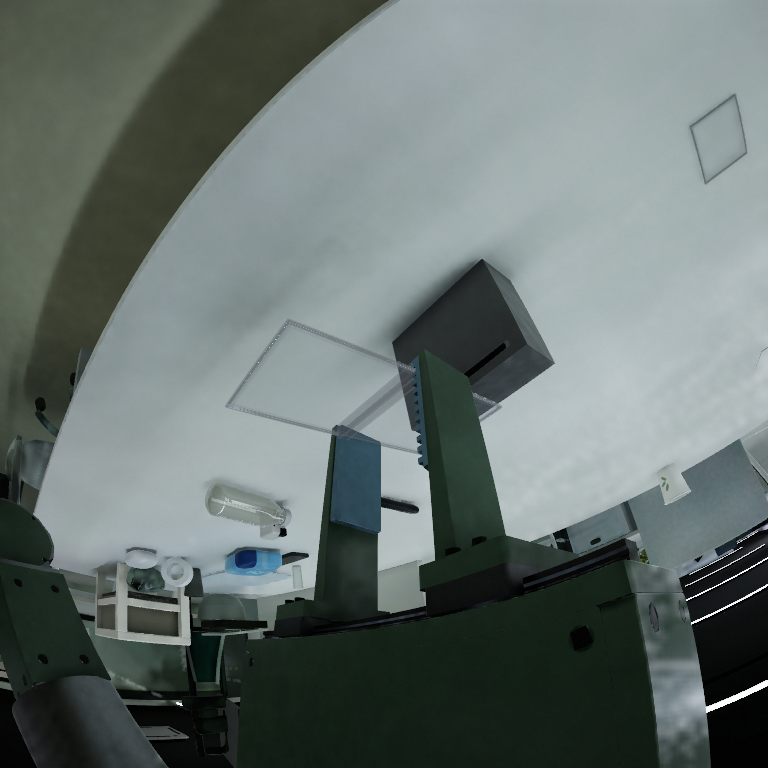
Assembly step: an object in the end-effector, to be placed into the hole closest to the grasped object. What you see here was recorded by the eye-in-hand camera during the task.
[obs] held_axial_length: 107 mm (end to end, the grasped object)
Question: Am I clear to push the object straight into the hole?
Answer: Not yet. Shift the object 28.8 mm toward the top of the picture and 16.5 mm away from the viewer. Then push it straight in.
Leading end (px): (462, 433)
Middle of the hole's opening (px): (467, 374)
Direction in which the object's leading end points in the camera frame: [0.76, 0.26, 0.60]
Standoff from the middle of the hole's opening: 6.2 mm
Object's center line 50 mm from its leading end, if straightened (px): (382, 409)
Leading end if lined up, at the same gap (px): (460, 371)
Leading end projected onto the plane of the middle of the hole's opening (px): (470, 435)
